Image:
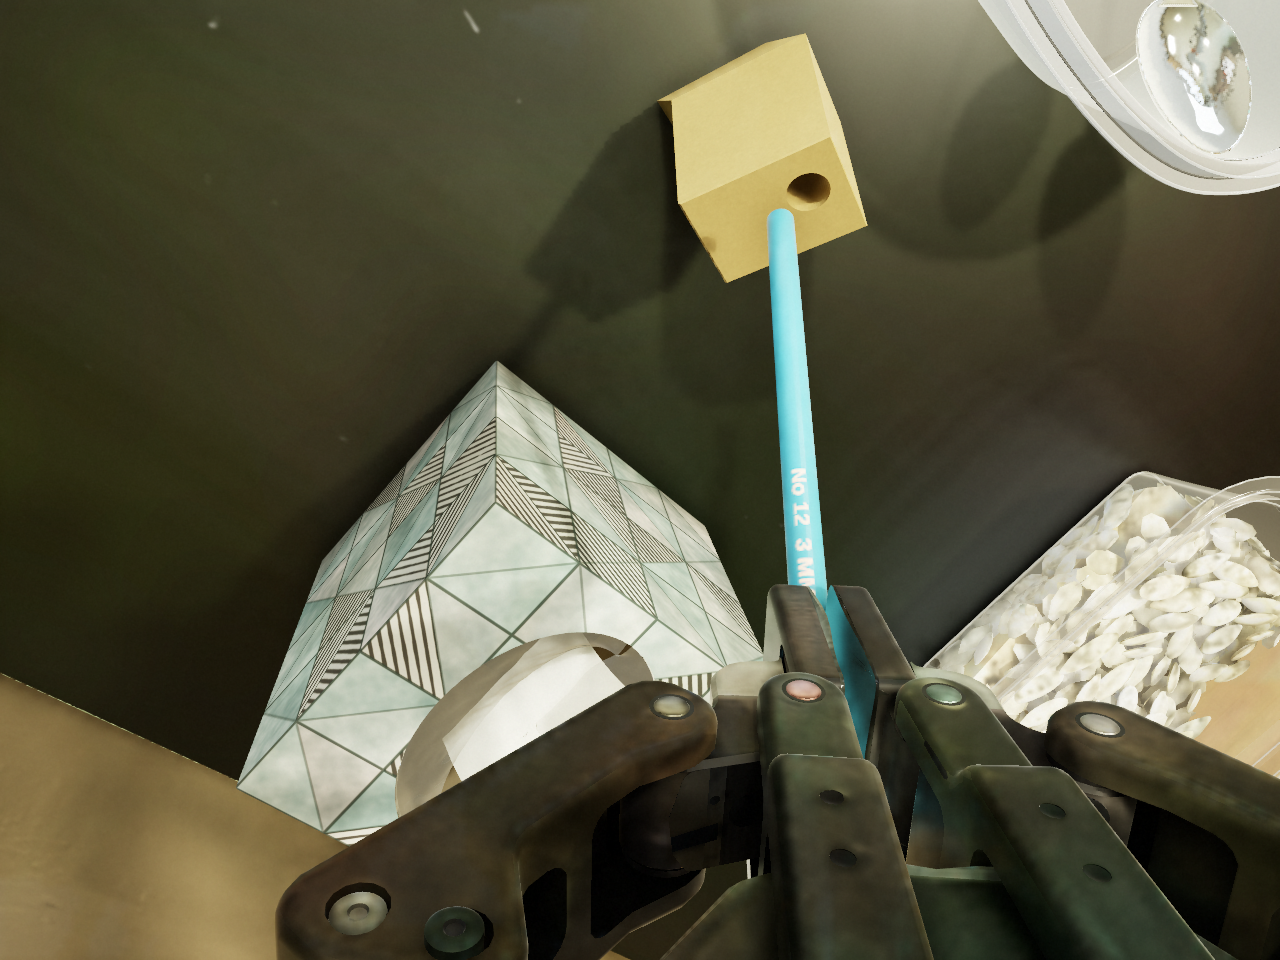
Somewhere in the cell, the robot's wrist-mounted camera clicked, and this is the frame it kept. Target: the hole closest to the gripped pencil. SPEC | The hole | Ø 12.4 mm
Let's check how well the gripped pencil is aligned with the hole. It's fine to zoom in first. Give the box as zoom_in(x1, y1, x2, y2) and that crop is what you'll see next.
zoom_in(700, 160, 870, 330)
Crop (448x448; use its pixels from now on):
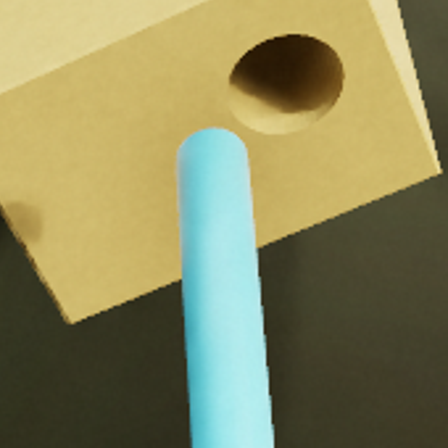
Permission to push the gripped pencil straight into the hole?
No. Swing the gripped pencil's rear end 3.3 degrees right, pivoting on its leading end. Move the gripped pencil 8.7 mm right and 5.0 mm away from the camera. Then push it straight in.
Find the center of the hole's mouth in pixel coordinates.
[285, 85]
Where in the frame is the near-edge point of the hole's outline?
[276, 36]
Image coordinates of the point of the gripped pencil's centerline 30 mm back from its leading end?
[225, 351]
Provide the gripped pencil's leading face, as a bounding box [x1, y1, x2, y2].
[174, 123, 247, 182]
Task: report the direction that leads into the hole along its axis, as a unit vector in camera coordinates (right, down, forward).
[-0.01, -0.80, 0.60]
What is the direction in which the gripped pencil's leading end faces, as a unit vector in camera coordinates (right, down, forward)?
[0.05, -0.80, 0.60]
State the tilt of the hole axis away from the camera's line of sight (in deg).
36.8 degrees
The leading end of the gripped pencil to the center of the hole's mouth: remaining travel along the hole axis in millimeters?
14.6 mm
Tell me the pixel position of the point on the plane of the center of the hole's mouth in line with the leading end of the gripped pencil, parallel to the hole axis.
[196, 66]
